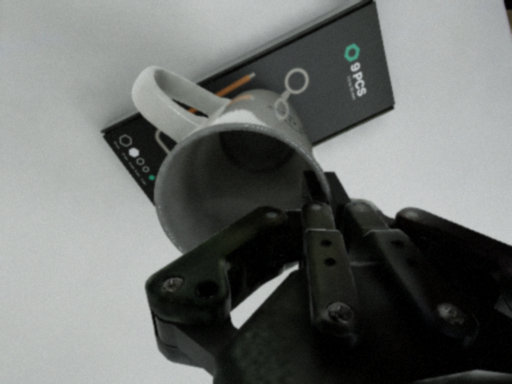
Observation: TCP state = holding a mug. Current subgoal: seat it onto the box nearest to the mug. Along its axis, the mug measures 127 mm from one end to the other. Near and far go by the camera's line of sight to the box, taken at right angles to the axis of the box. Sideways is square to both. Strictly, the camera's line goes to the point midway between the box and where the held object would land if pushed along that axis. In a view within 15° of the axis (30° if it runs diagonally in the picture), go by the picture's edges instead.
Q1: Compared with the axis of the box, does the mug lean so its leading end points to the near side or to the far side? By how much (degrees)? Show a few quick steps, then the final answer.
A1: Leading end at (259, 132)
50 mm back along its center line: (254, 154)
If it were straight, that would be at (272, 156)
The difference has a component of 10.0 px to the near side
At about 1.31 px/mm, that's 10.0 / 1.31 = 7.6 mm
Its rear end leans asin(7.6 / 50) = 9° that way, so its leading end points to the far side
=> 9° to the far side
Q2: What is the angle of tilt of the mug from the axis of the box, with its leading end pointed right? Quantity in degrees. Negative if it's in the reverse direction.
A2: 11
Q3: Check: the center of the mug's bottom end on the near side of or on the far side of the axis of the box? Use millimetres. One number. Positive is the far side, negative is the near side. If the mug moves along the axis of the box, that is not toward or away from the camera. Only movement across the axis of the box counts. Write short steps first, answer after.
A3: Leading end at (259, 132), box at (256, 119)
Gap along the axis ≈ 18.2 mm
Pushed straight on, it lands at (255, 126)
Its miss has a component of 4.6 px to the far side
Scale that way ≈ 1.09 px/mm
Offset = 4.6 / 1.09 = 4.2 mm
=> 4.2
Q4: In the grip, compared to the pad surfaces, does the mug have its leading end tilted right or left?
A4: Right
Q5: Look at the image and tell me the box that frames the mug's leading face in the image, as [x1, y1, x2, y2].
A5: [217, 89, 301, 171]
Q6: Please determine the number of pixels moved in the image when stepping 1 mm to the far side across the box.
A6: 1.1
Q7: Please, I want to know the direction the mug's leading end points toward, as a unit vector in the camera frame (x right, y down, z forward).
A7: [0.08, -0.46, 0.89]
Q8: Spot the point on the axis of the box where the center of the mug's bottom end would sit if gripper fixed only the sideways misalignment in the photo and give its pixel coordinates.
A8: (260, 126)
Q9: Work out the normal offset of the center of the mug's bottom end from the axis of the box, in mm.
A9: 5.6
